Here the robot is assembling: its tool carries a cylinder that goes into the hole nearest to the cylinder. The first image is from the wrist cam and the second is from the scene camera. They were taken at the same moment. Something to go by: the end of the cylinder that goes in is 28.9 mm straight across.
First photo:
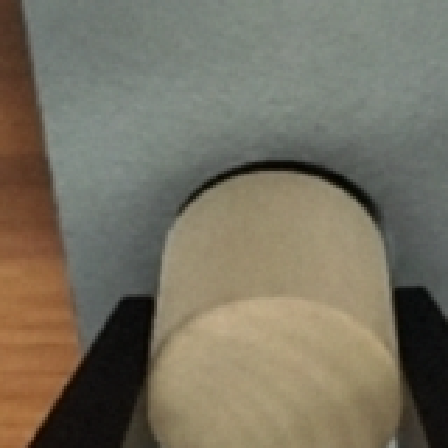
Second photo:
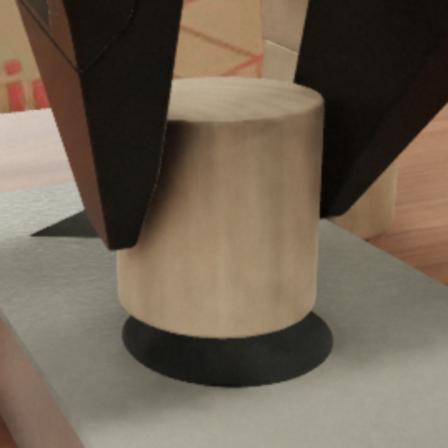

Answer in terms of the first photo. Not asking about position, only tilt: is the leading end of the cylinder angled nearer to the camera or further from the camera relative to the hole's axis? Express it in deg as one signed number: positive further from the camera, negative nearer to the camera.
1
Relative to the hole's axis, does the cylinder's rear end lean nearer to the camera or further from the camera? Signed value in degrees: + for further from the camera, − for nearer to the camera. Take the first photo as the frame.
-1
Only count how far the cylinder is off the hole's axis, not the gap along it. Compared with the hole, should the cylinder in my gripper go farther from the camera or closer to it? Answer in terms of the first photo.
It should go farther from the camera.
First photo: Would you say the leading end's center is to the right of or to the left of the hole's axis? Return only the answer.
Left
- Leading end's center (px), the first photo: (274, 266)
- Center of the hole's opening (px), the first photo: (278, 260)
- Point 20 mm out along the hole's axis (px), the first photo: (277, 349)
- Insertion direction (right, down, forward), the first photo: [0.04, -0.54, 0.84]
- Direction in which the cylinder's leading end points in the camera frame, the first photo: [0.03, -0.53, 0.85]
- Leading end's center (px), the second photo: (215, 295)
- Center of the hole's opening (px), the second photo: (225, 332)
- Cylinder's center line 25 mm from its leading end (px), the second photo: (217, 131)
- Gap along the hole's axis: 5.1 mm
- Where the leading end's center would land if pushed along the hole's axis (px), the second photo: (214, 326)
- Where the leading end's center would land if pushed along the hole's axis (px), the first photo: (274, 244)
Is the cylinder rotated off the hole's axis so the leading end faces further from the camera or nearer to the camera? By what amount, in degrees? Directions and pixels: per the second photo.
Nearer, 1°
